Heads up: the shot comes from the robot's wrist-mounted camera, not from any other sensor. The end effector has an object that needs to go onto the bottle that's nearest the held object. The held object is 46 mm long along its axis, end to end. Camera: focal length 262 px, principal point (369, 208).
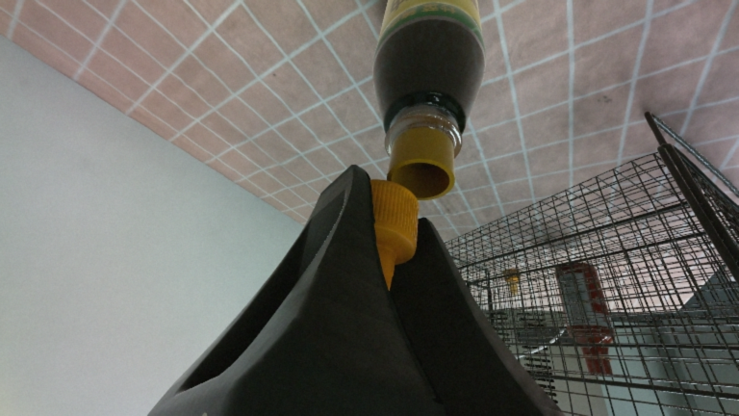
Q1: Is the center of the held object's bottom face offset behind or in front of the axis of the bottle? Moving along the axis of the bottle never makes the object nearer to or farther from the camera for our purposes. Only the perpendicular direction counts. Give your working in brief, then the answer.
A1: Leading end at (379, 205), bottle at (419, 181)
Gap along the axis ≈ 6.5 mm
Pushed straight on, it lands at (381, 192)
Its miss has a component of 14.2 px away from the viewer
Scale that way ≈ 1.5 px/mm
Offset = 14.2 / 1.5 = 9.5 mm
=> behind
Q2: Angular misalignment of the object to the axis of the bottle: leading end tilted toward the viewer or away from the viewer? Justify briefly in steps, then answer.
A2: Leading end at (379, 205)
10 mm back along its center line: (376, 226)
If it were straight, that would be at (376, 227)
The difference has a component of 1.2 px toward the viewer
At about 1.21 px/mm, that's 1.2 / 1.21 = 1.0 mm
Its back end leans asin(1.0 / 10) = 6° that way, so its leading end points away from the viewer
=> away
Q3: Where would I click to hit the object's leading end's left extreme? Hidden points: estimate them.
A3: (341, 202)
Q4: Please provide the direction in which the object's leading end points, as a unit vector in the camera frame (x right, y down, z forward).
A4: [0.13, -0.79, 0.60]
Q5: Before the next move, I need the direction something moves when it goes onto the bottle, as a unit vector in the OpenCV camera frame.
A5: [0.14, -0.85, 0.51]
